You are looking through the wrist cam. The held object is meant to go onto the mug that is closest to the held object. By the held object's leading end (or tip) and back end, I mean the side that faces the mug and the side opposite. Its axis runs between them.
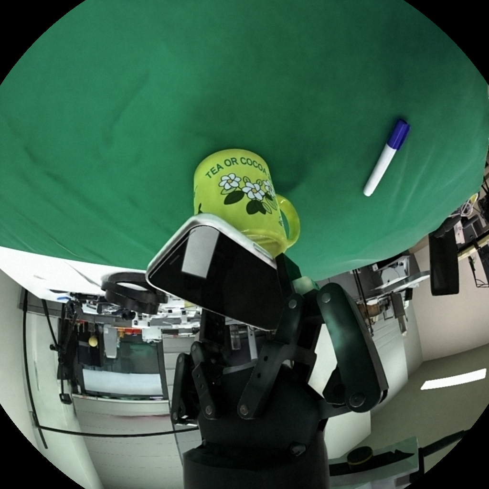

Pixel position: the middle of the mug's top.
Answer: (242, 255)
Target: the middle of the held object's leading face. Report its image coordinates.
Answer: (240, 282)
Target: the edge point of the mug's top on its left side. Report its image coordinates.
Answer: (196, 261)
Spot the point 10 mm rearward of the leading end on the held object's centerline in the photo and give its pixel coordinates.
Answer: (241, 292)
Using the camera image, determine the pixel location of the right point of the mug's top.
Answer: (287, 249)
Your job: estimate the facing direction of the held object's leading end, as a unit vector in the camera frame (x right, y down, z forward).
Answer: [-0.08, -0.68, 0.72]
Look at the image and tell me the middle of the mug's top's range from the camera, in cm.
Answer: 17.9 cm
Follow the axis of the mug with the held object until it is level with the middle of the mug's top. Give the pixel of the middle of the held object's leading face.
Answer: (236, 249)
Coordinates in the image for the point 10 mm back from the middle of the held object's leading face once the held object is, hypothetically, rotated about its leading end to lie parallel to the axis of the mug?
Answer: (242, 294)
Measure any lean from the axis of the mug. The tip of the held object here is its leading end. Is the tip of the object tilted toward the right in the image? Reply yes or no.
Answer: yes
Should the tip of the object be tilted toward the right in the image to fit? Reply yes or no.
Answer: no
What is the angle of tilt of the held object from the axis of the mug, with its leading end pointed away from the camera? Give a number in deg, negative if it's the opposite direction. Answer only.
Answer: 20.2
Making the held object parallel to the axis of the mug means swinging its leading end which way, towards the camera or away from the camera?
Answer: Towards
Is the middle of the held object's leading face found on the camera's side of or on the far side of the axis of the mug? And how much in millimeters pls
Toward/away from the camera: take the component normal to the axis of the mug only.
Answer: Hard to tell from this view: somewhere between 19 mm to the camera's side and 9 mm to the camera's side. A closer look or another angle would help.
